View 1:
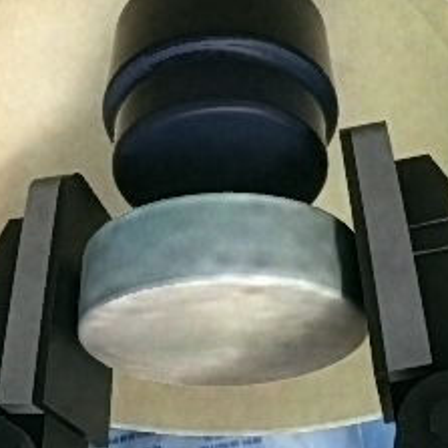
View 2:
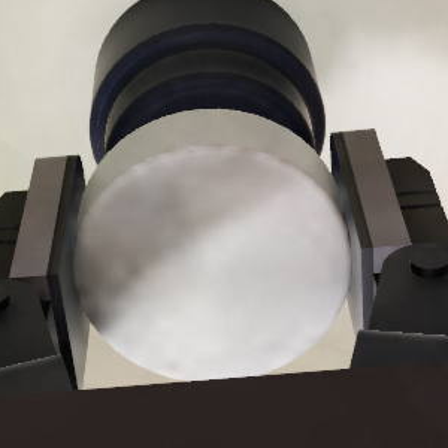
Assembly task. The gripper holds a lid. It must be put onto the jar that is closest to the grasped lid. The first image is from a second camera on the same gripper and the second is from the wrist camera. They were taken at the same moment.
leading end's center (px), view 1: (222, 264)
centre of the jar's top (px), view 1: (219, 182)
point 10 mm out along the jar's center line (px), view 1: (219, 235)
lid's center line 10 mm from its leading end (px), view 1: (224, 327)
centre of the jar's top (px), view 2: (210, 173)
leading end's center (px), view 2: (211, 228)
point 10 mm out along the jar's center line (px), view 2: (213, 207)
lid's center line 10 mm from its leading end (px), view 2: (212, 262)
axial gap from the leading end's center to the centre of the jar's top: 15 mm
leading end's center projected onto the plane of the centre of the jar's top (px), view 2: (207, 174)
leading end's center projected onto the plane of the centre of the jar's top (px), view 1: (223, 180)
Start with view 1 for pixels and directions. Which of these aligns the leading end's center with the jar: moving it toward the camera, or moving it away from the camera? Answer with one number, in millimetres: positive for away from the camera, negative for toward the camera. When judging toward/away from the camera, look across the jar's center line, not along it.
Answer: 0
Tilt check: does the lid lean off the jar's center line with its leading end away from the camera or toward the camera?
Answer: toward
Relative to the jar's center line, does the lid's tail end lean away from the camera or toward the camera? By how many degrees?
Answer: away, 4 deg
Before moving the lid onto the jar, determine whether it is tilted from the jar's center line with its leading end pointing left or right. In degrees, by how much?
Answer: left, 2 deg
